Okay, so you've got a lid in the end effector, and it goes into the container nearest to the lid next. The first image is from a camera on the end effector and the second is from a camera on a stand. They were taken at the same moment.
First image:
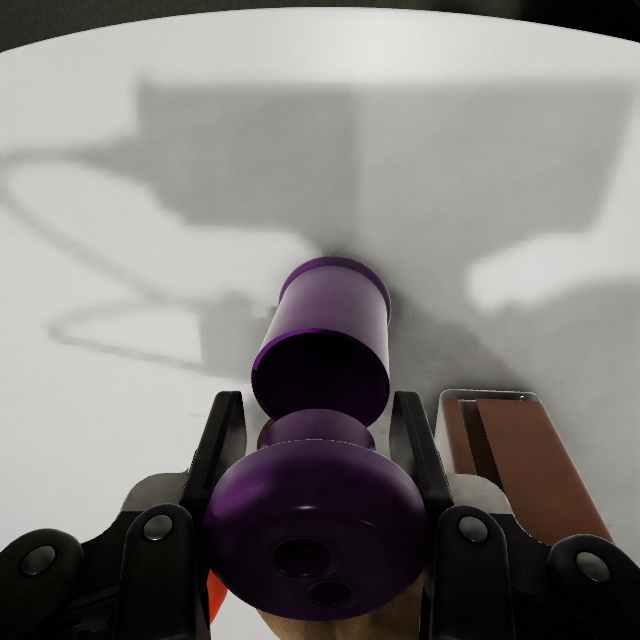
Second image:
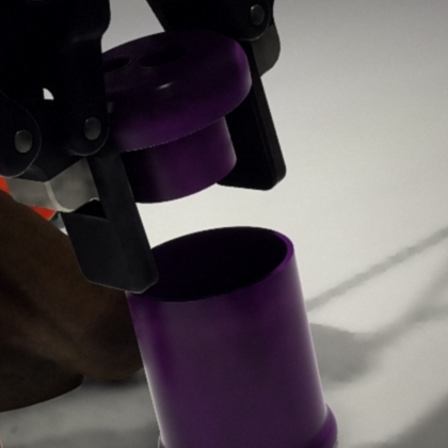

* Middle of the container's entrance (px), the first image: [319, 388]
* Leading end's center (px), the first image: [318, 452]
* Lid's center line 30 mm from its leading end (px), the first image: [315, 574]
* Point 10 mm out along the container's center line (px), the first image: [314, 410]
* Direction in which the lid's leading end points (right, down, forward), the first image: [0.02, -0.49, 0.87]
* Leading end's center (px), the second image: [176, 173]
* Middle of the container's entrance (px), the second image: [206, 262]
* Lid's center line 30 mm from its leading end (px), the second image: [141, 60]
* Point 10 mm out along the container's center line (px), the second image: [198, 225]
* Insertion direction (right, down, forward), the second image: [0.27, 0.90, 0.34]
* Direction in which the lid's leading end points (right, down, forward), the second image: [0.34, 0.86, 0.39]
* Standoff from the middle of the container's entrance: 25 mm
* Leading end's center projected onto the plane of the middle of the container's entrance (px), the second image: [197, 266]
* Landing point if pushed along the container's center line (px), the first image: [328, 389]
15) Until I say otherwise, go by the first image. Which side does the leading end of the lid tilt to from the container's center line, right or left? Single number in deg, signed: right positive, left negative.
-6
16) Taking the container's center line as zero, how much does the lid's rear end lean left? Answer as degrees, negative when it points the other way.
-6
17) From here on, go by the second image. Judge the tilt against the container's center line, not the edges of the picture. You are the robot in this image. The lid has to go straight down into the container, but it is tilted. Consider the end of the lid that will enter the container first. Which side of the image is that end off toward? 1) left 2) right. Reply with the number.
2
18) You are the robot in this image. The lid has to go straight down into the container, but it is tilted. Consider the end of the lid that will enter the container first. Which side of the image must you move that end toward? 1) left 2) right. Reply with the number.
1
